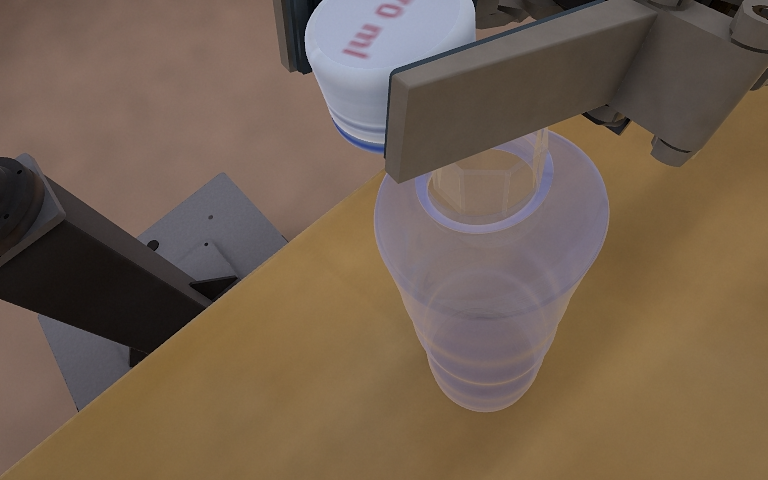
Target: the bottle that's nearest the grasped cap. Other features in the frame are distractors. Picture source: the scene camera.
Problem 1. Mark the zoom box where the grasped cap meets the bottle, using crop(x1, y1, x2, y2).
crop(200, 0, 630, 430)
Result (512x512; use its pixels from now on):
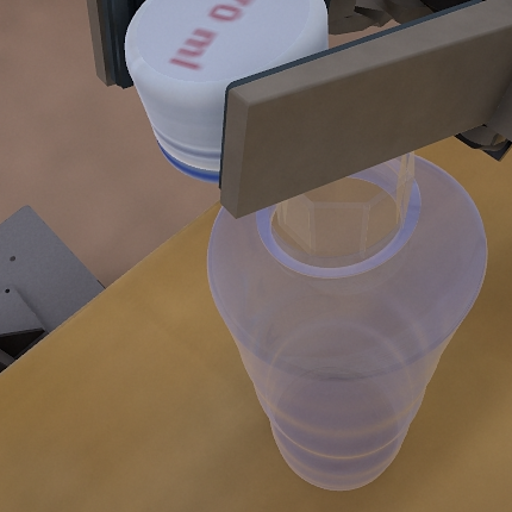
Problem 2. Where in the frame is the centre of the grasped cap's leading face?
(241, 114)
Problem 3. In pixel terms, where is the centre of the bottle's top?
(342, 152)
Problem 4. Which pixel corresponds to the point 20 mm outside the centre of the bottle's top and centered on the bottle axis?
(345, 67)
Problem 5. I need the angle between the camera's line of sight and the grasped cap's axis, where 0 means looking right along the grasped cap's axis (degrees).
46 deg
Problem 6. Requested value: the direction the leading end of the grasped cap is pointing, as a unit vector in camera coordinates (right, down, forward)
[0.19, 0.45, 0.87]
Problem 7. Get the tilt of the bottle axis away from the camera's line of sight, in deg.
41 deg
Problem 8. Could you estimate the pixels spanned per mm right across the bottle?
5.3
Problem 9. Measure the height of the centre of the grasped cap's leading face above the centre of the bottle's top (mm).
6.9 mm
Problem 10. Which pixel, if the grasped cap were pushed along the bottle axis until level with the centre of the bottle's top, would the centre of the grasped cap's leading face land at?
(246, 140)
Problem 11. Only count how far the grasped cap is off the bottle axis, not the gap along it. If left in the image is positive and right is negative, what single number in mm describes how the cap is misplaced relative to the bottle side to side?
+18.6 mm
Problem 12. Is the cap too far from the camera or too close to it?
Too far from the camera, by 6.5 mm.
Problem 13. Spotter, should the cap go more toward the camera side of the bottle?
Yes
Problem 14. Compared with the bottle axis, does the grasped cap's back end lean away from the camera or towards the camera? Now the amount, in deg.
towards, 1 deg
